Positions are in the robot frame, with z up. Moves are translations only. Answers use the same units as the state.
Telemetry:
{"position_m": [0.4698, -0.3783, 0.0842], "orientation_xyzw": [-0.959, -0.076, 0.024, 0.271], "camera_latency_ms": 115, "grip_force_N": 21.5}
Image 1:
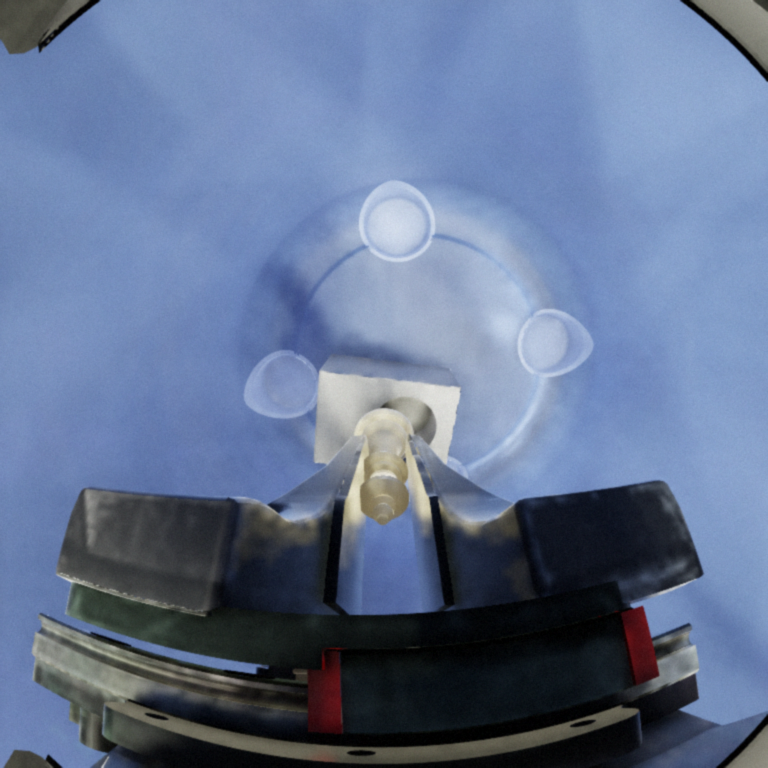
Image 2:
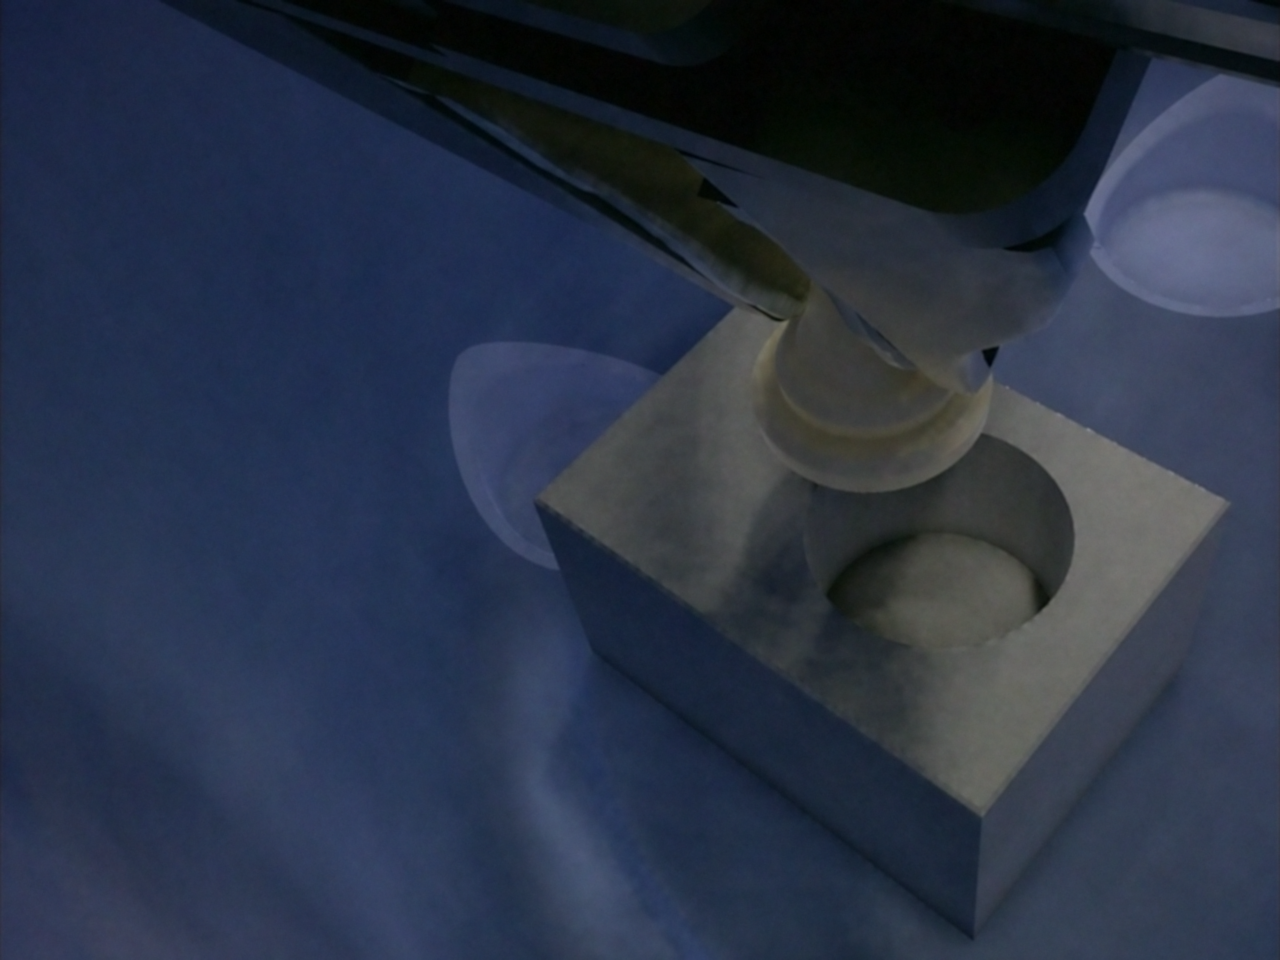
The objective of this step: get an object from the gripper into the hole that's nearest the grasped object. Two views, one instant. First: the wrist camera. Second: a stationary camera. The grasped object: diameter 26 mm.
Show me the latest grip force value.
21.5 N
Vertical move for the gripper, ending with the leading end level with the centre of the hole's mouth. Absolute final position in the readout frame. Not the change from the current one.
[0.4698, -0.3783, 0.0683]
